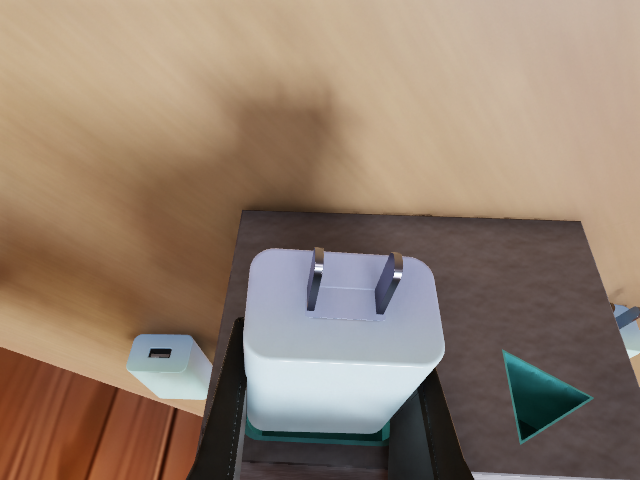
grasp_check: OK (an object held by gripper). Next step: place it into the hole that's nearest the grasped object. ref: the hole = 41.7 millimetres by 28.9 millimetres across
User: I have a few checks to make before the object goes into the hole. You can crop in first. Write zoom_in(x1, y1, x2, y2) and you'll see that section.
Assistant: zoom_in(170, 110, 520, 460)
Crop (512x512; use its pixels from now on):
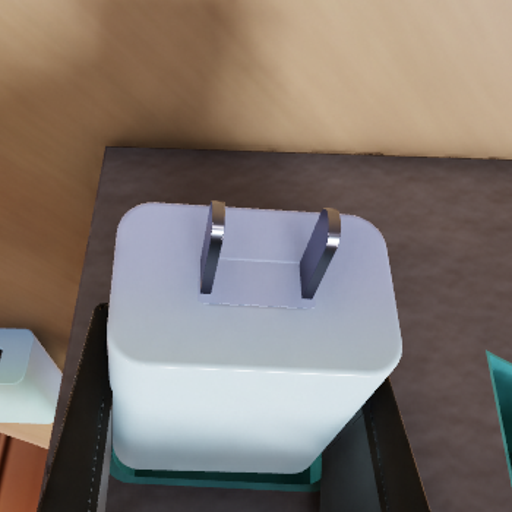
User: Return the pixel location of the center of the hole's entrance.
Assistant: (222, 403)
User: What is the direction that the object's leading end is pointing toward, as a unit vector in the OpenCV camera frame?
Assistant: [-0.11, 0.58, 0.81]
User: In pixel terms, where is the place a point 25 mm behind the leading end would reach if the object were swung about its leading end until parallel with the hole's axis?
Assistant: (213, 351)
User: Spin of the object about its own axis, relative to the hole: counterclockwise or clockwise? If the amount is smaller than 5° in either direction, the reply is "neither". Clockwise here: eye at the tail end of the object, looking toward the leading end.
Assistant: neither
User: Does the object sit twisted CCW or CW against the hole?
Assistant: It sits twisted 3° CCW.
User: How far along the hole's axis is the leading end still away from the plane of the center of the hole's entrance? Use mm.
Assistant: 10.1 mm
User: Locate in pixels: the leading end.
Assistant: (215, 405)
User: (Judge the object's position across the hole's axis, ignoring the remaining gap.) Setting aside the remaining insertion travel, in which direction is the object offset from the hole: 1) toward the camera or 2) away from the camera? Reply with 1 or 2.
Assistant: 1
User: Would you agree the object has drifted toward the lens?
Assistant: Yes
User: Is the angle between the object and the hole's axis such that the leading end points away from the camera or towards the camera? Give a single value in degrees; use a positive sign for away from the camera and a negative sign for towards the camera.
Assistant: 0
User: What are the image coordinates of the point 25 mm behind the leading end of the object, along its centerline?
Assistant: (233, 352)
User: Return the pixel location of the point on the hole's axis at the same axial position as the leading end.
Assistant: (222, 384)
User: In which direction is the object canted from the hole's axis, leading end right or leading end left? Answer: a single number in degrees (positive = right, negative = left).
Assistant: -7
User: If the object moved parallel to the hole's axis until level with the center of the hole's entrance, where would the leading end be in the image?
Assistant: (216, 422)
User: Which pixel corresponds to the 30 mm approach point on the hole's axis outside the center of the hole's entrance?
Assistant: (222, 341)
